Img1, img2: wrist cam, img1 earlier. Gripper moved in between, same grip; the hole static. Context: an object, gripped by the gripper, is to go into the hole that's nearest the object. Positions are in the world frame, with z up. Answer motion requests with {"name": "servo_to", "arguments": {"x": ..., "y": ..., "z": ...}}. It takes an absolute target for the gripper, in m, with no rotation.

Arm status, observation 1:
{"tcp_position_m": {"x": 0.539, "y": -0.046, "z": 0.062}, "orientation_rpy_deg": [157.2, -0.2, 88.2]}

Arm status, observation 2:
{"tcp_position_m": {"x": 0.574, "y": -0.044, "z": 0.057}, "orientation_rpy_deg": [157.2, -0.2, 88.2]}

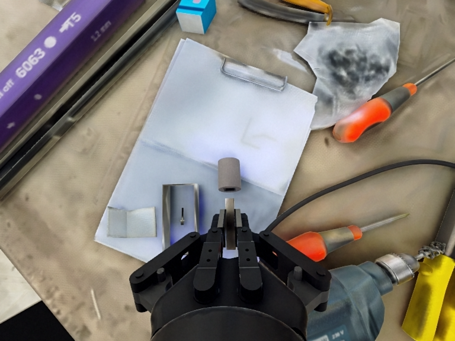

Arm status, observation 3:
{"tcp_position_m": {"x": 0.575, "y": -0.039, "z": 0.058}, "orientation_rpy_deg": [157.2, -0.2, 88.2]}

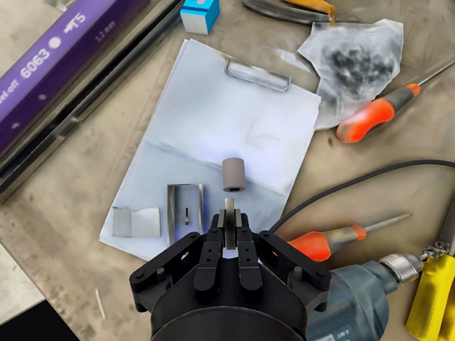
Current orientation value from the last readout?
[157.2, -0.2, 88.2]
